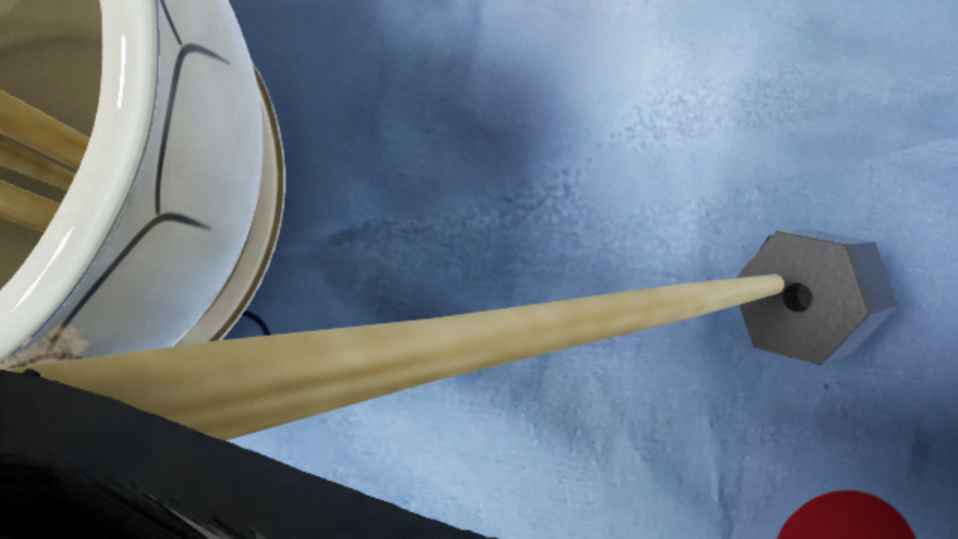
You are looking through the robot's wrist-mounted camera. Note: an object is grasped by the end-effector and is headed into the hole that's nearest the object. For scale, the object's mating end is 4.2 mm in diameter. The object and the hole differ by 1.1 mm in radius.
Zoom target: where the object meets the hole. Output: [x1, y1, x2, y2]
[720, 200, 890, 370]
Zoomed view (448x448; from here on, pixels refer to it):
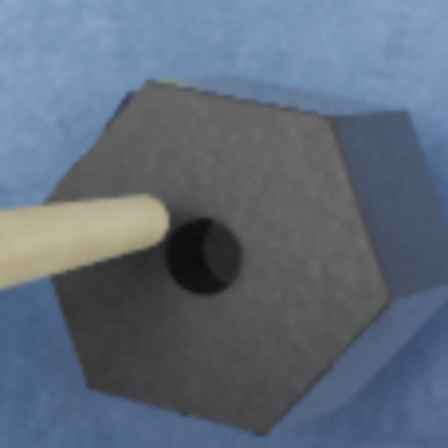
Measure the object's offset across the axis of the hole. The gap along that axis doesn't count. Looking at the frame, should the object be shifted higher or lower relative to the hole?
Lower
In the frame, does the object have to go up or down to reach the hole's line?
It has to go down in the frame.
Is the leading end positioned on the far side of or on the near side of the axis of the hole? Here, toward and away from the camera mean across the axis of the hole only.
Near side
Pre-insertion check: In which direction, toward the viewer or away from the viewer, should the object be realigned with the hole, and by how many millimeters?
Away from the viewer, 3.4 mm
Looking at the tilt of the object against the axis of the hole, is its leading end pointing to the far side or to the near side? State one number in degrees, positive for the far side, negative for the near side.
2
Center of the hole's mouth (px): (203, 256)
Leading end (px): (148, 220)
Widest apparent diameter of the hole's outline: 78 px
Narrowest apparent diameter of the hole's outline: 75 px
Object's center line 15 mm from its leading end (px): (86, 232)
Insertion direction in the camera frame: [0.57, -0.04, 0.82]
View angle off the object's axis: 17 degrees
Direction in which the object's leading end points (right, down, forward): [0.54, -0.05, 0.84]
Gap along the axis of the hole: 21.4 mm
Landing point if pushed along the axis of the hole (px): (233, 206)
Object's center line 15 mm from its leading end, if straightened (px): (80, 231)
